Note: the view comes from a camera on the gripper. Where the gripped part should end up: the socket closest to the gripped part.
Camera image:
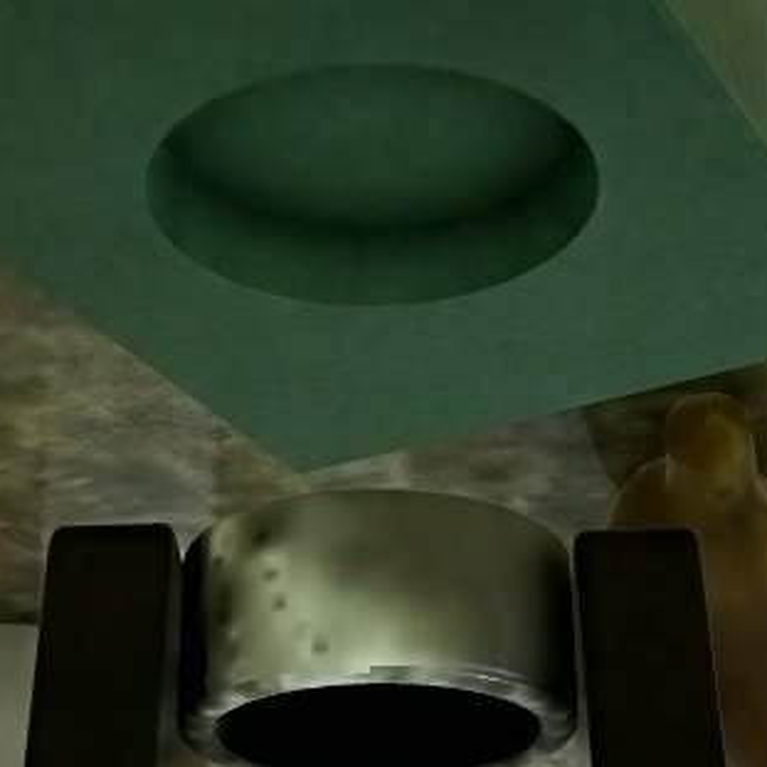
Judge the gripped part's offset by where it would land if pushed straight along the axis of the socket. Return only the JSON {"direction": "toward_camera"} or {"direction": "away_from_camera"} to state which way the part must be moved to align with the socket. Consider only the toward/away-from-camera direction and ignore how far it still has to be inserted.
{"direction": "toward_camera"}
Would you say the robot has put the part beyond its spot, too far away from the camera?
Yes
